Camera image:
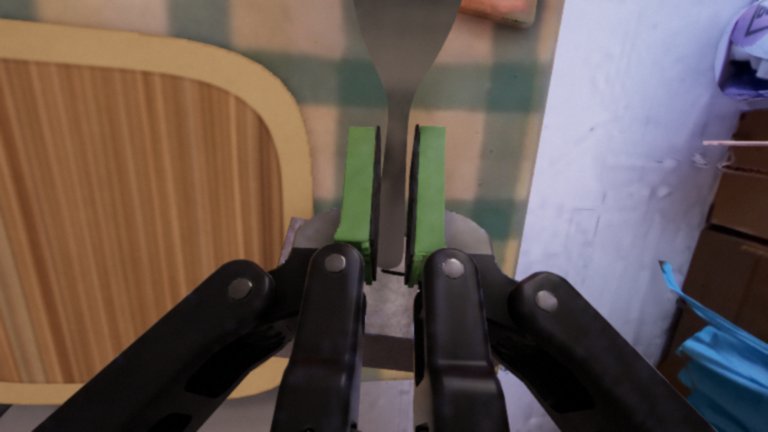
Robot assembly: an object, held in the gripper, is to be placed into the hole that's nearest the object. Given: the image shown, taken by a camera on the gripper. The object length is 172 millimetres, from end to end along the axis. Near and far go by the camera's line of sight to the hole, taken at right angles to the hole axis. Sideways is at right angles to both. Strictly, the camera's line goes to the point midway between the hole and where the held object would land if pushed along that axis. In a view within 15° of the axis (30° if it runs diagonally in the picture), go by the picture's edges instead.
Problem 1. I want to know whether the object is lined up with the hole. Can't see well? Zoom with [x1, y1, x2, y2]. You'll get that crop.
[340, 170, 460, 290]
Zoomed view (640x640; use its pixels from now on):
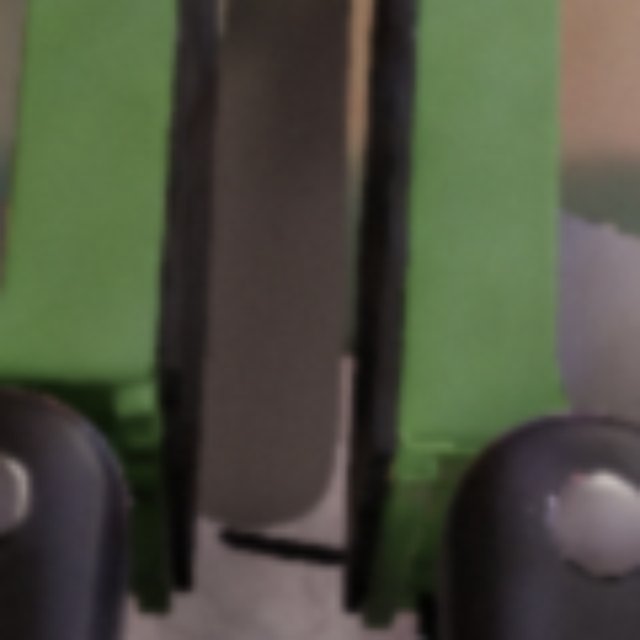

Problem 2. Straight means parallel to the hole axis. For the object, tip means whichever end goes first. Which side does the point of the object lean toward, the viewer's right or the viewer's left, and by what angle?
The viewer's right, 8°

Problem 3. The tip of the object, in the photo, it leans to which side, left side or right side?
right

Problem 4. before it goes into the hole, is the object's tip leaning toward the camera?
no

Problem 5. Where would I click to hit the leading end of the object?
[246, 525]

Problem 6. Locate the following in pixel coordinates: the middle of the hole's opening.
[298, 551]

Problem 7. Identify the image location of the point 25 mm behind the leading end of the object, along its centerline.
[256, 407]

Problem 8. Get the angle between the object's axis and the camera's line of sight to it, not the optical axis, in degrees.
24°

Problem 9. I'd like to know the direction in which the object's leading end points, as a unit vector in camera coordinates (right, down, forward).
[-0.03, 0.55, 0.84]

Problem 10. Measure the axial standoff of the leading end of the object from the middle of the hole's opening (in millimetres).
3.2 mm

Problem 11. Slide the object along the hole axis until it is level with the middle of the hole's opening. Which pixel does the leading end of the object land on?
[239, 543]

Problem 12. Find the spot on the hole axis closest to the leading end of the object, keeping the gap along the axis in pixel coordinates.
[306, 534]

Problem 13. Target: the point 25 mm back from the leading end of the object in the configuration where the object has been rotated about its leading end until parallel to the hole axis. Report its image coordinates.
[315, 372]

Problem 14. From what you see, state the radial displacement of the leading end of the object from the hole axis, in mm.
6.2 mm
